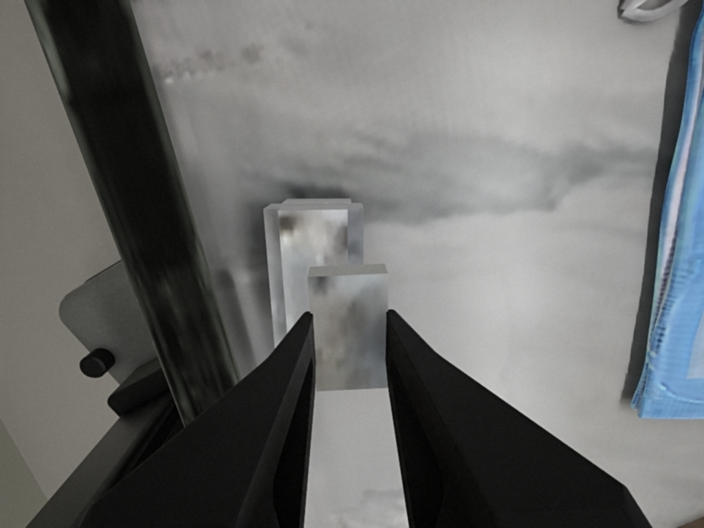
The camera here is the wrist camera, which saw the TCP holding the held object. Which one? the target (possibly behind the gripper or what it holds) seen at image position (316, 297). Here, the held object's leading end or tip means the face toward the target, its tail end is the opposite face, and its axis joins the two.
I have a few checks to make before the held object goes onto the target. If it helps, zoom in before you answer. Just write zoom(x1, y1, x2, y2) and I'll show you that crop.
zoom(160, 70, 530, 440)
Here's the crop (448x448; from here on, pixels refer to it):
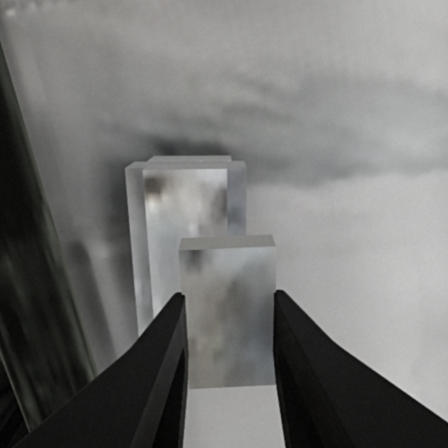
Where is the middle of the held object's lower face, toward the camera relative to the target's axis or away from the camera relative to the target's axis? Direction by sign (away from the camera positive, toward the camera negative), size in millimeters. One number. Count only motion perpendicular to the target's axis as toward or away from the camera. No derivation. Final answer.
-7
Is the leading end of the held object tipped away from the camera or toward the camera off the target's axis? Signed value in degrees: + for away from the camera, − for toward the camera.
-2
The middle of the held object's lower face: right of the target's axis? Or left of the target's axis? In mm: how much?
14 mm right
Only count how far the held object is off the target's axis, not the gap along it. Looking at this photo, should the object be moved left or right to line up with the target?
It should be moved left.
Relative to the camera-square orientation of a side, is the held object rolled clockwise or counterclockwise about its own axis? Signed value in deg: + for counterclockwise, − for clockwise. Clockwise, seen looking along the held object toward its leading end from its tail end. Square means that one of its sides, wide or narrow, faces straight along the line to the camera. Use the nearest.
-1
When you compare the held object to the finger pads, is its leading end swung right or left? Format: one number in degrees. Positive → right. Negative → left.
0
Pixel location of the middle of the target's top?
(189, 275)
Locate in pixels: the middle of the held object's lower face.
(229, 305)
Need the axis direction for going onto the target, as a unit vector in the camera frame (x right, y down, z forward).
[-0.02, -0.31, 0.95]
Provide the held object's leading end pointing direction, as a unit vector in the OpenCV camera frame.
[-0.03, -0.33, 0.94]
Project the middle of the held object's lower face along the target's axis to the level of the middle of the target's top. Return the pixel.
(228, 262)
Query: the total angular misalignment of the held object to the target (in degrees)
2
